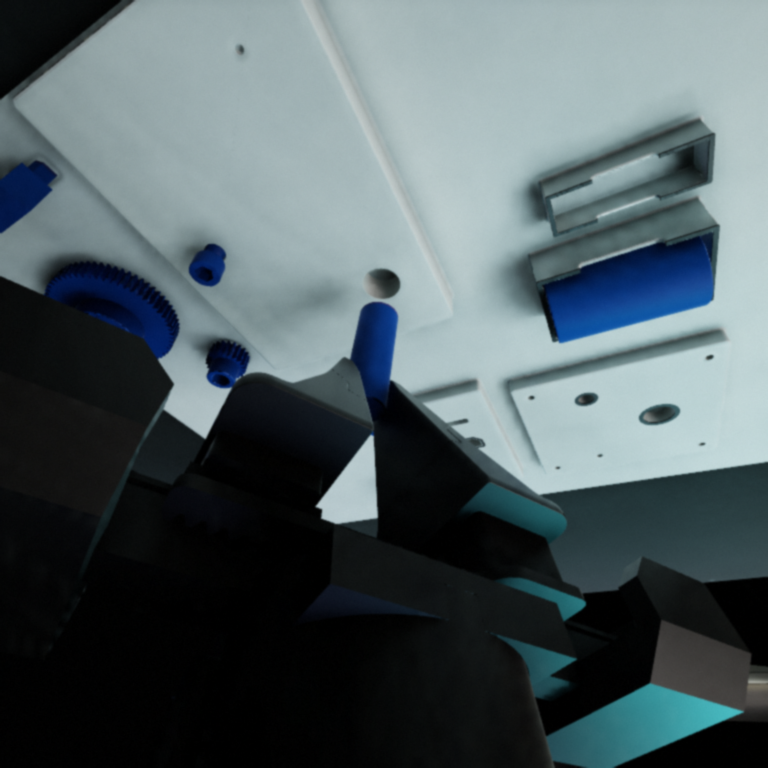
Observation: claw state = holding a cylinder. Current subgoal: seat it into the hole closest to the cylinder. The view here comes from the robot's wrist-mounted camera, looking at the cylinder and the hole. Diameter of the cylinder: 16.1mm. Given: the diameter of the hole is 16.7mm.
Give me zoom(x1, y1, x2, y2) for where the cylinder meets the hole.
zoom(300, 240, 500, 440)
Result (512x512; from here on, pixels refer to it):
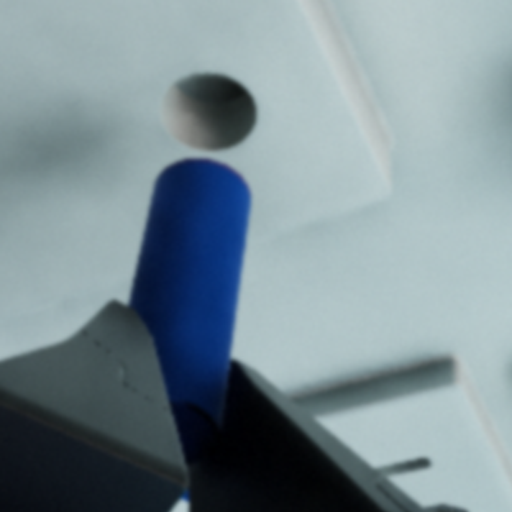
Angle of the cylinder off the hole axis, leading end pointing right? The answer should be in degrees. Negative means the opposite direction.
3
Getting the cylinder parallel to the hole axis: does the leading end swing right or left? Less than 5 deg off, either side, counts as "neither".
neither
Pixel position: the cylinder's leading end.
(202, 194)
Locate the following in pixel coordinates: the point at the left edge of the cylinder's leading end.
(153, 188)
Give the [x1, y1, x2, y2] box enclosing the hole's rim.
[160, 73, 256, 150]
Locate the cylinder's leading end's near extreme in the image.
(206, 156)
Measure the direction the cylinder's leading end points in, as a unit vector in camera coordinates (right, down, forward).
[0.11, -0.76, 0.64]
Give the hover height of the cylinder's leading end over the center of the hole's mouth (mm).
21.2 mm
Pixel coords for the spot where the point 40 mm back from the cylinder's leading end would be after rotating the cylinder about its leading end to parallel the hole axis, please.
(185, 386)
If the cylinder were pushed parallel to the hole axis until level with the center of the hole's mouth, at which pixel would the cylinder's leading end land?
(210, 112)
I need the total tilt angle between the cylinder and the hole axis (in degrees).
3 deg
